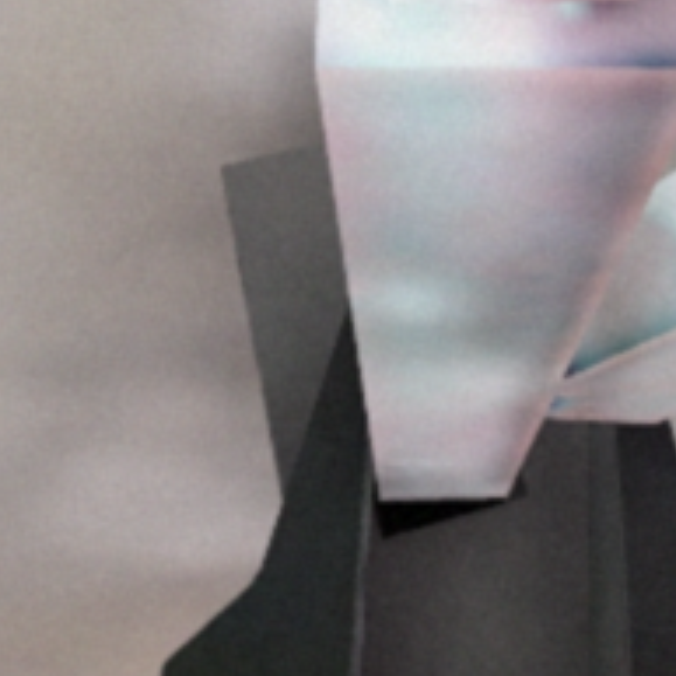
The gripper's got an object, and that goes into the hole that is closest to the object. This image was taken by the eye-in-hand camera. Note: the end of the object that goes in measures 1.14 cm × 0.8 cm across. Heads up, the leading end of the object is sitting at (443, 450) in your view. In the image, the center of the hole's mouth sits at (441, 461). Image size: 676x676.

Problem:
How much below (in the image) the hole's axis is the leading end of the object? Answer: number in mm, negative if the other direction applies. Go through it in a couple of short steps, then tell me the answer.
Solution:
Leading end at (443, 450), hole at (441, 461)
Gap along the axis ≈ 1.6 mm
Pushed straight in, it lands at (442, 455)
Its miss has a component of 6.1 px toward the top of the picture
Scale that way ≈ 11.54 px/mm
Offset = 6.1 / 11.54 = 0.5 mm
Answer: -0.5
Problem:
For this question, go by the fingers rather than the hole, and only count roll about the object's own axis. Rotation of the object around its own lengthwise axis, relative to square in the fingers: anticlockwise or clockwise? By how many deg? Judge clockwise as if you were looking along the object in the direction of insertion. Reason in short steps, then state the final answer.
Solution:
Across its leading end, its midline runs from (381, 451) to (504, 449)
Square in the fingers, that would run from (381, 449) to (504, 452)
So it's rolled about 3° anticlockwise
Answer: anticlockwise, 3°
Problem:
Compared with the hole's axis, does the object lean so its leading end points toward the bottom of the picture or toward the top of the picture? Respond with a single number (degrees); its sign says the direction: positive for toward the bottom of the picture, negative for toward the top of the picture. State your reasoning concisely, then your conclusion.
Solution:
Leading end at (443, 450)
50 mm back along its center line: (444, 309)
If it were straight, that would be at (452, 236)
The difference has a component of 71.9 px toward the bottom of the picture
At about 16.76 px/mm, that's 71.9 / 16.76 = 4.3 mm
Its rear end leans asin(4.3 / 50) = 5° that way, so its leading end points toward the top of the picture
Answer: -5
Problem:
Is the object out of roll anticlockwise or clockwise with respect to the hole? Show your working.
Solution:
Across its leading end, its midline runs from (381, 451) to (504, 449)
Matched to the hole, that would run from (382, 468) to (502, 433)
So it's rolled about 14° clockwise
Answer: clockwise
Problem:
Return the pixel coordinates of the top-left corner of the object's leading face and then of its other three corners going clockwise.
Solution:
(381, 405), (503, 403), (506, 497), (380, 500)
